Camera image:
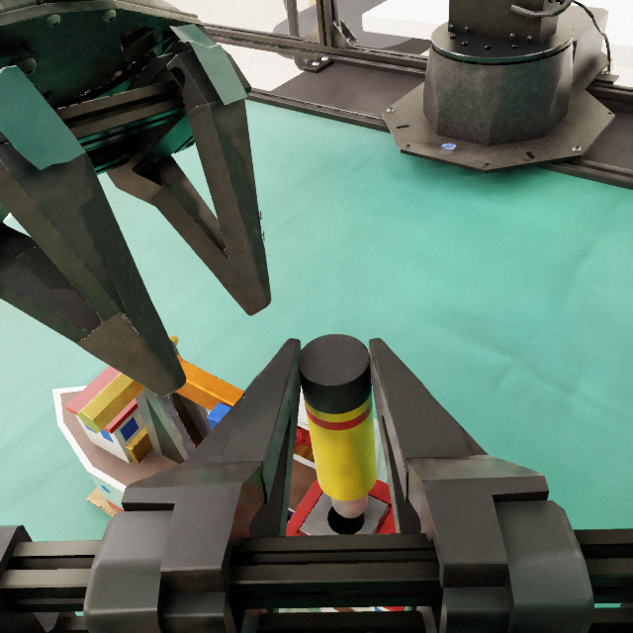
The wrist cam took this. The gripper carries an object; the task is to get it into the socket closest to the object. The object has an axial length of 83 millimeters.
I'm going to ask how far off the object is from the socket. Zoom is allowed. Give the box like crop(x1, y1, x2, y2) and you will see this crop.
crop(280, 430, 450, 600)
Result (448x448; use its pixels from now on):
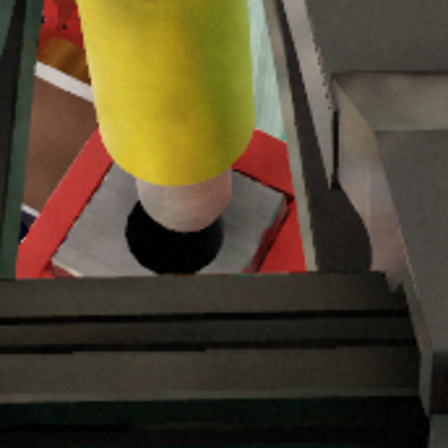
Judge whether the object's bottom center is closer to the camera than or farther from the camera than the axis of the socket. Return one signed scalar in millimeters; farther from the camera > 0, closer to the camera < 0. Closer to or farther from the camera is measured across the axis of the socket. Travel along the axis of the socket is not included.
+4.0
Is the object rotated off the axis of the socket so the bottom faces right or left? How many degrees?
0.4 deg left
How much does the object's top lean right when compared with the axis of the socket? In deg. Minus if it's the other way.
+0.4
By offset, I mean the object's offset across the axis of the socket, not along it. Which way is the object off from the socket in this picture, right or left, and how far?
Right, 2.3 mm
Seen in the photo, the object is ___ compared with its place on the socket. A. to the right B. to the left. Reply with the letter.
A
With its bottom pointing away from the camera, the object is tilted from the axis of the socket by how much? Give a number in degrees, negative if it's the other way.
-0.9
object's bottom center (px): (186, 196)
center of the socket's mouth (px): (174, 230)
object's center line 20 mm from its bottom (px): (177, 121)
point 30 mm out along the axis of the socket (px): (159, 118)
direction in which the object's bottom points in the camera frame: [0.10, 0.74, 0.66]
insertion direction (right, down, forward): [0.10, 0.73, 0.67]
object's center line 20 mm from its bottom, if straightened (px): (176, 123)
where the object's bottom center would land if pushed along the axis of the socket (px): (186, 203)
